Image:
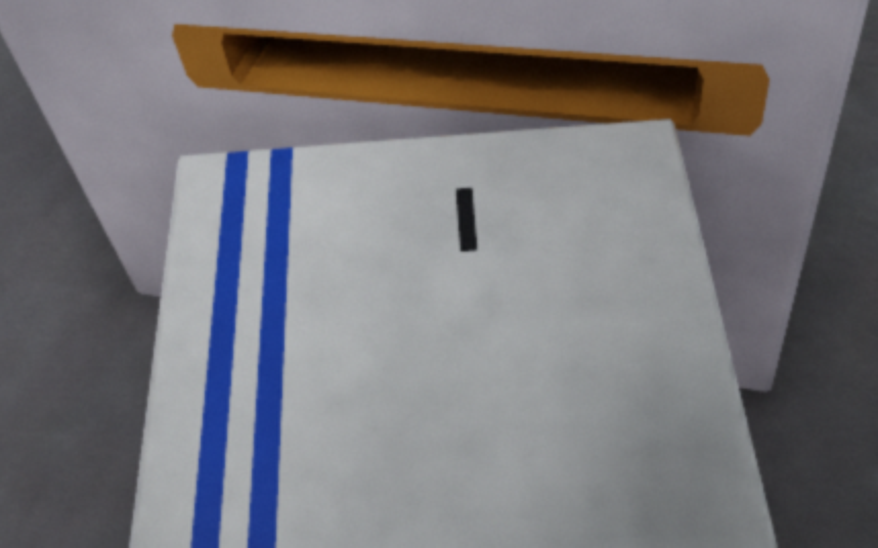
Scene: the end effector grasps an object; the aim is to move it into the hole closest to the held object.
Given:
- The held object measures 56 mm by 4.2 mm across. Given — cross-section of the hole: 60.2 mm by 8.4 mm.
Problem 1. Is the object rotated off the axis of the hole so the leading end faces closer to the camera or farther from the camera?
closer
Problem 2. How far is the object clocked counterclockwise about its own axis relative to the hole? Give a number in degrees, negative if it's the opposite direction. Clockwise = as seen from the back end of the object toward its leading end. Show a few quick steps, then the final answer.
Across its leading end, its midline runs from (188,162) to (664,126)
Matched to the hole, that would run from (194,172) to (666,115)
So it's rolled about 4° clockwise
Final answer: -4
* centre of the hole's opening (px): (447,77)
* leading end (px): (424,144)
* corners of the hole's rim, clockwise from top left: (217,33), (704,67), (698,125), (234,84)
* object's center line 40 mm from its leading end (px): (443,490)
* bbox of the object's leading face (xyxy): [183, 114, 666, 173]
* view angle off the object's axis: 52°
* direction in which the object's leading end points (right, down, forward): [-0.04, -0.83, 0.55]
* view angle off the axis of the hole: 41°
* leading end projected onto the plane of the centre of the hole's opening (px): (452,78)
